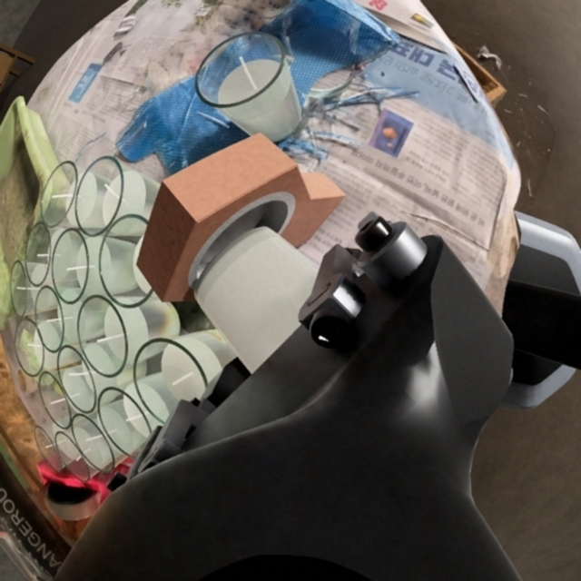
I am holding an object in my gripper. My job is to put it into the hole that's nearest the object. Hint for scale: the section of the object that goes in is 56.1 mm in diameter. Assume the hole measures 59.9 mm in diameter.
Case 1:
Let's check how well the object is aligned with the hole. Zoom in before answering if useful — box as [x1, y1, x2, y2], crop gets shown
[110, 180, 330, 400]
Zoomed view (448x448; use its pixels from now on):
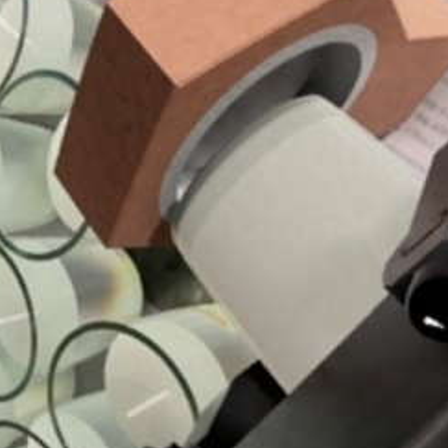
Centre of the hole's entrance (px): (273, 131)
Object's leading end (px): (248, 169)
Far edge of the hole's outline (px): (294, 159)
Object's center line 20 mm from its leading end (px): (300, 224)
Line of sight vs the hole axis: 70°
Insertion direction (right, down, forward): [-0.67, -0.73, 0.14]
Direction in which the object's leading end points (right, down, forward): [-0.69, -0.71, 0.12]
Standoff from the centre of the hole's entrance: 2.2 mm
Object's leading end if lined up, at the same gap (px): (279, 137)
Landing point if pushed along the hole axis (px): (243, 163)
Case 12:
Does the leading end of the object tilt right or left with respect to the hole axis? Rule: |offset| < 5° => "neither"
neither
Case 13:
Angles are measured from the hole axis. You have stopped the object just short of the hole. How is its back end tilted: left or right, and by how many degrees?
Right, 2°
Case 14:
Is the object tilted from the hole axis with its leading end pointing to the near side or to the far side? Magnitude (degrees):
1° to the near side
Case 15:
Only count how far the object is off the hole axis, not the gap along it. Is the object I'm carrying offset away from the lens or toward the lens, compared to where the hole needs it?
It's offset away from the lens.
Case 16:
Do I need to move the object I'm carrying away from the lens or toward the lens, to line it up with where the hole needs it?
I need to move it toward the lens.
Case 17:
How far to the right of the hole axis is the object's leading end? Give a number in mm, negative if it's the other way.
-11.2
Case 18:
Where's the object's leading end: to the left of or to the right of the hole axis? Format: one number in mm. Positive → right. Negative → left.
-11.2
